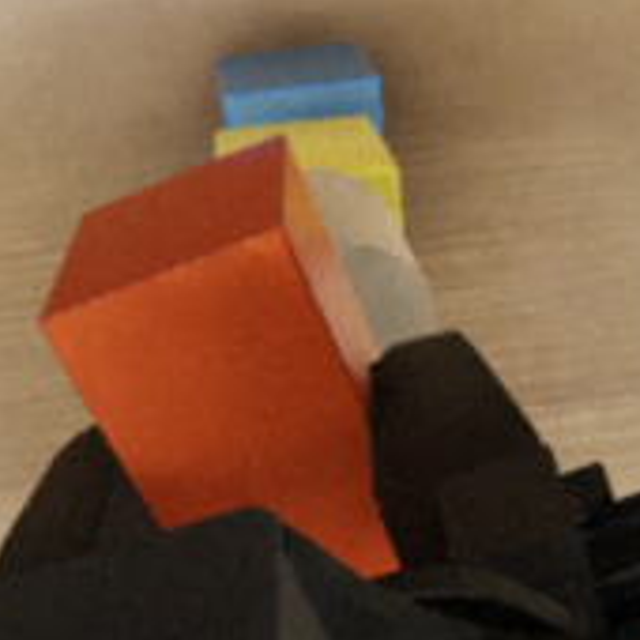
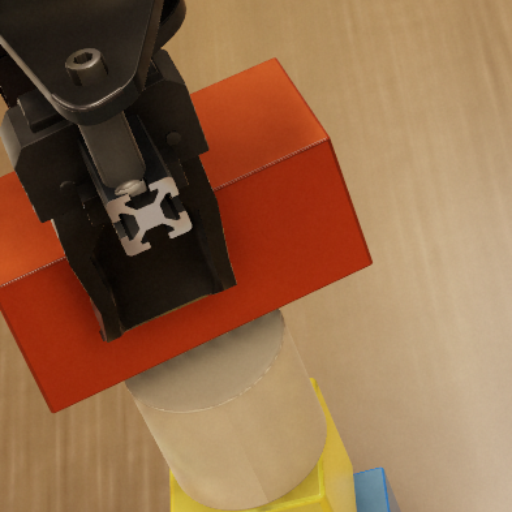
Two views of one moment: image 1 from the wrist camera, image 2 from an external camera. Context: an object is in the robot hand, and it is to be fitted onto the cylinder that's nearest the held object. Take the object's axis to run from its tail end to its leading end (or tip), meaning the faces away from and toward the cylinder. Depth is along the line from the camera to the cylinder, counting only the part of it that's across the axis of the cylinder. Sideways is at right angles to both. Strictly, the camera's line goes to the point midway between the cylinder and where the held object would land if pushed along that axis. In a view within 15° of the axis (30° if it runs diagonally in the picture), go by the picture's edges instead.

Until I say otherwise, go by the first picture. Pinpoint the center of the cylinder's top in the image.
(336, 336)

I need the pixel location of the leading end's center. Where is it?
(271, 360)

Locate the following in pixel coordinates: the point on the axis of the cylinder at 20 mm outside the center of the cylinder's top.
(358, 413)

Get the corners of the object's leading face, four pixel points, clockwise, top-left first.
(78, 215), (286, 130), (437, 485), (259, 543)

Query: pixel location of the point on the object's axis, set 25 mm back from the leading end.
(270, 467)

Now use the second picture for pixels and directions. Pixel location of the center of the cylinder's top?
(202, 343)

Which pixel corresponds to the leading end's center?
(191, 291)

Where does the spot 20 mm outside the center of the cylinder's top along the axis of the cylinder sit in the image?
(166, 269)

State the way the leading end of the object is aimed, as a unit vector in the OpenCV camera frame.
[0.21, 0.76, 0.62]

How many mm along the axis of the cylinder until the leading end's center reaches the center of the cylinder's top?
3.5 mm

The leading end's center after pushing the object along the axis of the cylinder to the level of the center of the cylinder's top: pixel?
(197, 303)

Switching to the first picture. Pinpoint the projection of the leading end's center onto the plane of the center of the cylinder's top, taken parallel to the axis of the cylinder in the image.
(268, 348)

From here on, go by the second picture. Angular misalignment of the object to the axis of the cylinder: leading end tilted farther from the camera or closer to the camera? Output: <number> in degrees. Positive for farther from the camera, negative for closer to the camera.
-5

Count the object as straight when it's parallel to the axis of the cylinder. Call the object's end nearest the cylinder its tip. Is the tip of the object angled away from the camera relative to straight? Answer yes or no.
no

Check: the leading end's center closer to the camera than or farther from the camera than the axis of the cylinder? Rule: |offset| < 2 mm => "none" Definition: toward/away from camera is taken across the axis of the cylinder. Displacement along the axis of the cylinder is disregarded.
farther
